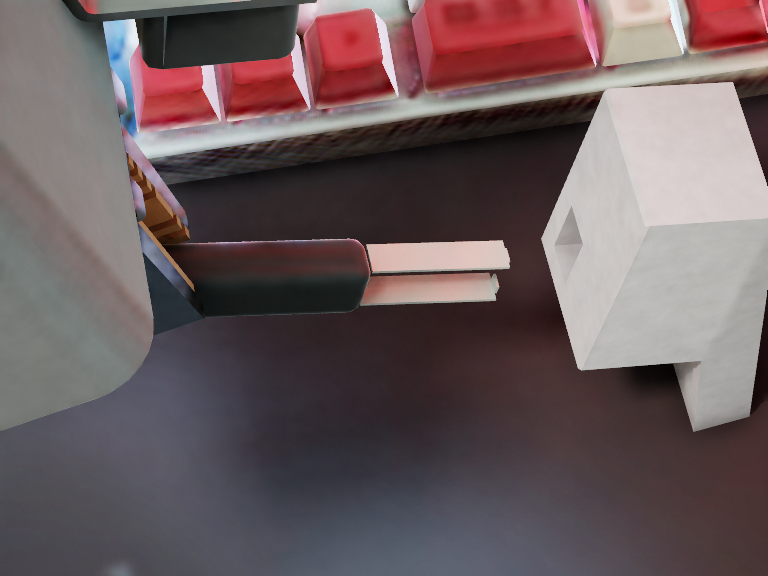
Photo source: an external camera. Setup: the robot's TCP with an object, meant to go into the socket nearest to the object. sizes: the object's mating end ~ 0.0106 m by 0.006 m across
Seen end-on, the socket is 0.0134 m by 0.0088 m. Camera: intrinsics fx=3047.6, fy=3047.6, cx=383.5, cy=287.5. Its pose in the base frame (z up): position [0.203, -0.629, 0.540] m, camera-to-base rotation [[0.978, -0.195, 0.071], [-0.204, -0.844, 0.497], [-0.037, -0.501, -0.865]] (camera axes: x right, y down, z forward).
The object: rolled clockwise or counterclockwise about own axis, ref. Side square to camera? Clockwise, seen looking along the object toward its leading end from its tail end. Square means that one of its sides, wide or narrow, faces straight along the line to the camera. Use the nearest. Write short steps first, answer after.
Across its leading end, its midline runs from (498, 257) to (505, 283)
Square to the camera, that would run from (501, 254) to (502, 287)
So it's rolled about 36° counterclockwise
Answer: counterclockwise

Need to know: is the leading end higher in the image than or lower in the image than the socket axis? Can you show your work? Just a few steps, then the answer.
Leading end at (501, 270), socket at (568, 245)
Gap along the axis ≈ 15.4 mm
Pushed straight in, it lands at (580, 265)
Its miss has a component of 20.9 px toward the bottom of the picture
Scale that way ≈ 5.38 px/mm
Offset = 20.9 / 5.38 = 3.9 mm
Answer: lower

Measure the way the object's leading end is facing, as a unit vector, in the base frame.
[0.96, -0.02, -0.27]

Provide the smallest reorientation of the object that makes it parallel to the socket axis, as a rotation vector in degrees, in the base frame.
[0, -2, 1]

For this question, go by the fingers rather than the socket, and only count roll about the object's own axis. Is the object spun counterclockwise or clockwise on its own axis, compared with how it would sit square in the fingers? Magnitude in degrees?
3 degrees counterclockwise

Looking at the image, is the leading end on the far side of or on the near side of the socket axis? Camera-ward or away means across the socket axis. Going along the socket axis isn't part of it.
near side

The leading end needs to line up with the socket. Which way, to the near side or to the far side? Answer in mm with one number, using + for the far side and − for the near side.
6.0

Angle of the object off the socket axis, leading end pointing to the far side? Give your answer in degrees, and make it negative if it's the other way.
1

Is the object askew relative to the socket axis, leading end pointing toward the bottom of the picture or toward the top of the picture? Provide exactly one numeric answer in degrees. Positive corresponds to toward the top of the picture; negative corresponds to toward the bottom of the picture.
-2

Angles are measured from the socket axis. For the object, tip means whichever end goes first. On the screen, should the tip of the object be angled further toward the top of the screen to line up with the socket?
Yes

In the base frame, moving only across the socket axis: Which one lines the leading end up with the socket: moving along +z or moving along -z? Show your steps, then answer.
Move toward the bottom of the picture ≈ -3.9 mm, along [-0.13, -0.85, -0.51]
Move to the far side ≈ 6.0 mm, along [-0.21, 0.52, -0.83]
z: -3.9 × -0.51 + 6.0 × -0.83 = -3.0 mm
Answer: -z
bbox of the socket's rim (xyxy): [554, 205, 583, 284]
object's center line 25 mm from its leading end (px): (371, 275)
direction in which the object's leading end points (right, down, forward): [0.96, -0.03, 0.29]
